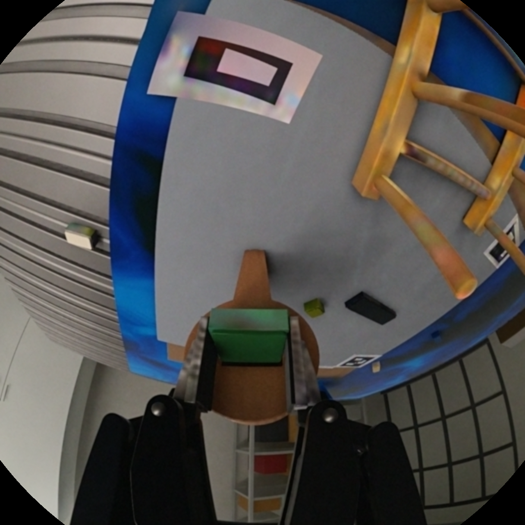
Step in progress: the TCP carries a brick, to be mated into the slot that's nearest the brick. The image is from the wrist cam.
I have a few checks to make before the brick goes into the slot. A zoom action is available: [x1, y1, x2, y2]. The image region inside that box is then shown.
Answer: [170, 280, 320, 430]
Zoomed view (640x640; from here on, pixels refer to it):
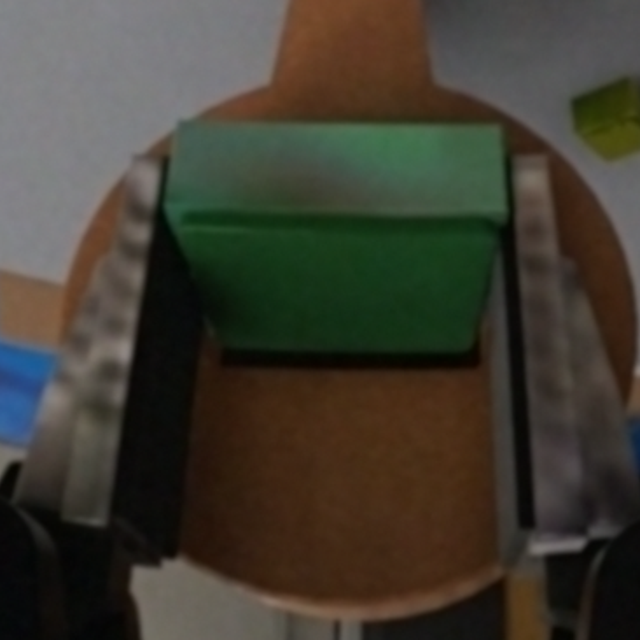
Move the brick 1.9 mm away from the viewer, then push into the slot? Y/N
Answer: No. Tilt the brick's rear end 3° to the left and 2° toward the viewer, pivoting on its leading end. Then make that move, and push it straight in.
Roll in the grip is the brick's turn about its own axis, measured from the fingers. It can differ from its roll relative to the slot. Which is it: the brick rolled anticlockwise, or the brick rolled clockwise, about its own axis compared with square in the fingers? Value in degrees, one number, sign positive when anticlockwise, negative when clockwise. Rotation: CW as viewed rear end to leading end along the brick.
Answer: +1
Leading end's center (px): [344, 312]
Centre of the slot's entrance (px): [342, 311]
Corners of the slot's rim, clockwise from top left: [207, 252], [484, 253], [489, 368], [194, 364]
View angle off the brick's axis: 24°
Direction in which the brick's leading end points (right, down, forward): [-0.02, 0.73, 0.68]
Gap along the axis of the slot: 4.3 mm
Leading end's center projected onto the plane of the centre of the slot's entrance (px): [346, 324]
